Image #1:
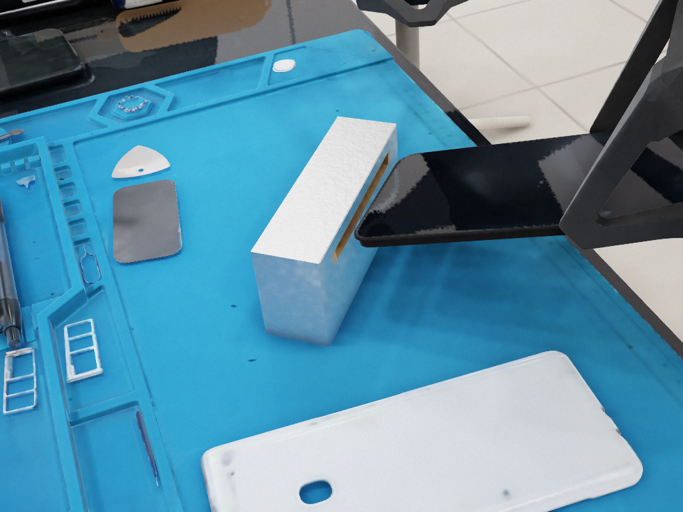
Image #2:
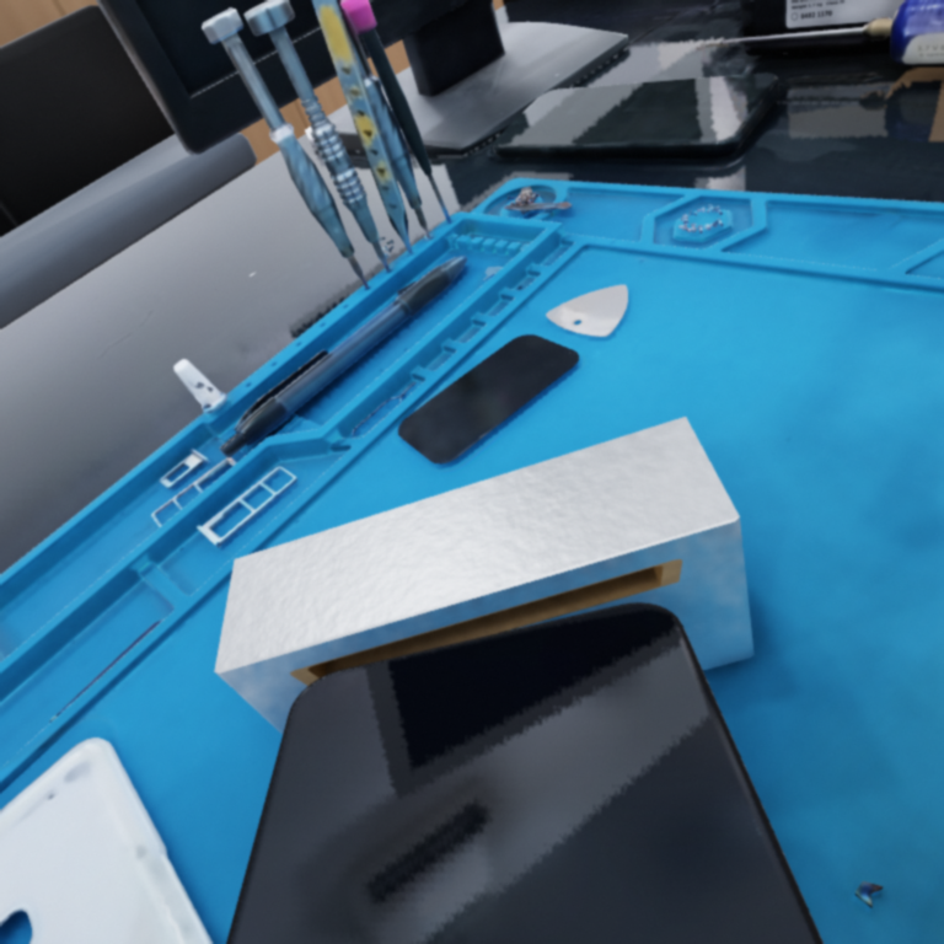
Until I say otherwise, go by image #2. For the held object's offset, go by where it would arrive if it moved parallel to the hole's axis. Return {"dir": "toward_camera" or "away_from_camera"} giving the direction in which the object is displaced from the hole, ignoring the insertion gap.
{"dir": "toward_camera"}
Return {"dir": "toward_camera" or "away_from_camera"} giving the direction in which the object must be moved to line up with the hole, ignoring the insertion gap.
{"dir": "away_from_camera"}
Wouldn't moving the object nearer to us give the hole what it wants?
No
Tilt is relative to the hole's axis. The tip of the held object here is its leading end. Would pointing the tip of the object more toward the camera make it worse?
No
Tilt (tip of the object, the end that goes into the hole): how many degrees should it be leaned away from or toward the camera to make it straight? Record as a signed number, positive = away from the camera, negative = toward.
-15°
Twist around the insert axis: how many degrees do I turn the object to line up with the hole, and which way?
4°, counterclockwise
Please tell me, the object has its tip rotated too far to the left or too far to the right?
Too far to the right.
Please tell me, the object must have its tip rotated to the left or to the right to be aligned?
To the left.
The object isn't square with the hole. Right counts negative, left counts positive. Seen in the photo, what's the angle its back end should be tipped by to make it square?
-4°
